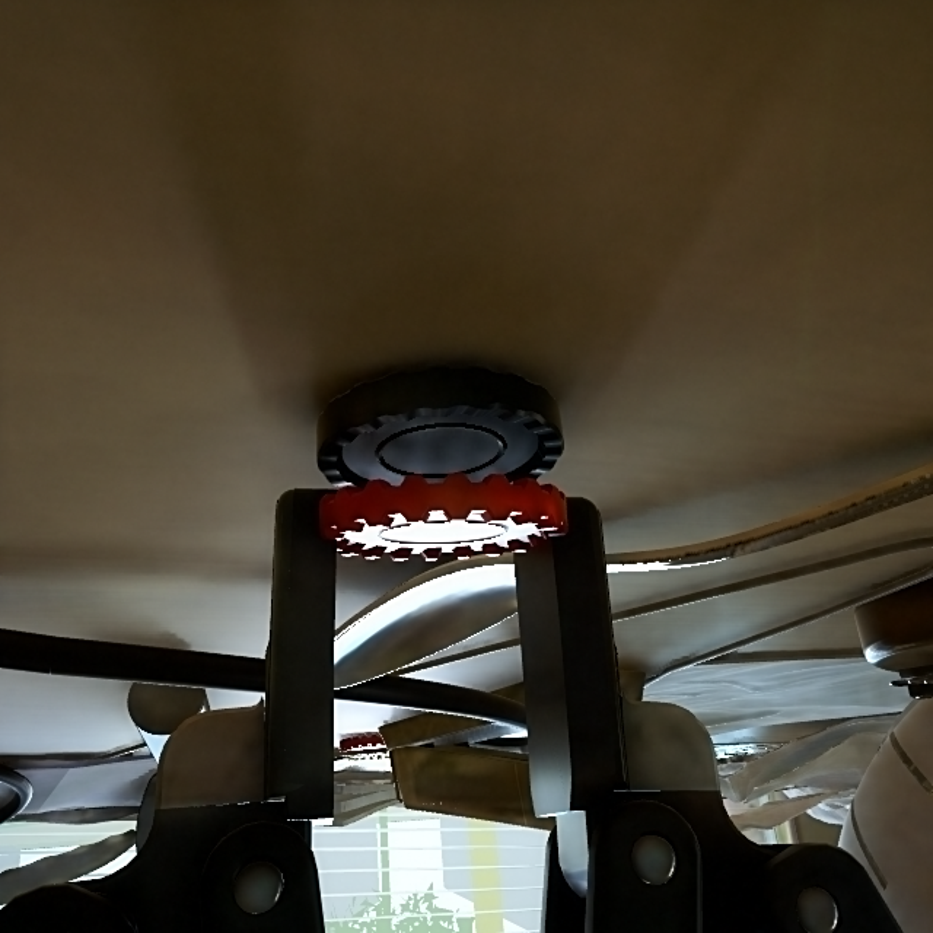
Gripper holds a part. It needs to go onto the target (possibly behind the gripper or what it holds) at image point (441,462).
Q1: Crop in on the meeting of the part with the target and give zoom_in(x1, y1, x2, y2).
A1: zoom_in(230, 220, 720, 710)
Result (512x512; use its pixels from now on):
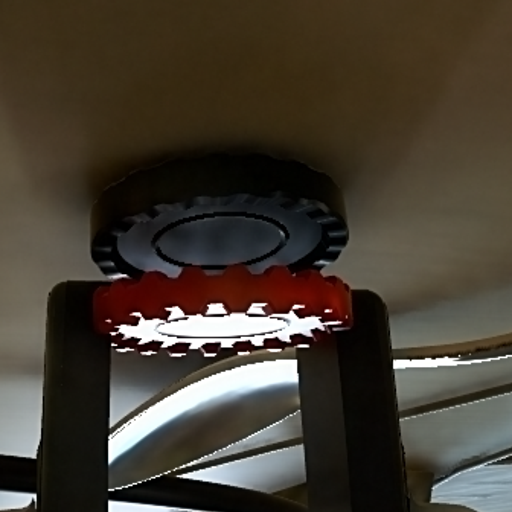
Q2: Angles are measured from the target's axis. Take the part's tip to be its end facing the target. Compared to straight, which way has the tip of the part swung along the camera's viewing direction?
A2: Toward the camera
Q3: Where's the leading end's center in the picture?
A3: [220, 294]
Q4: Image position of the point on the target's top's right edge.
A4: [350, 244]
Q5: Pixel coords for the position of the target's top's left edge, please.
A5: [91, 263]
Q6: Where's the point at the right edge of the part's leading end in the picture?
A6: [349, 289]
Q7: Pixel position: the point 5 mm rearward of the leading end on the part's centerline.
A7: [222, 334]
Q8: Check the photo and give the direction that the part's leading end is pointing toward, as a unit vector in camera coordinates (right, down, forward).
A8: [-0.04, -0.97, 0.24]
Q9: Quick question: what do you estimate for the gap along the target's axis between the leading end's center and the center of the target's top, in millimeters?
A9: 4.7 mm
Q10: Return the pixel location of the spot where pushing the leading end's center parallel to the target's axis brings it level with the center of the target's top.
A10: [218, 259]
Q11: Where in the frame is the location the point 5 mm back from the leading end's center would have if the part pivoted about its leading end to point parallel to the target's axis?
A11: [223, 332]
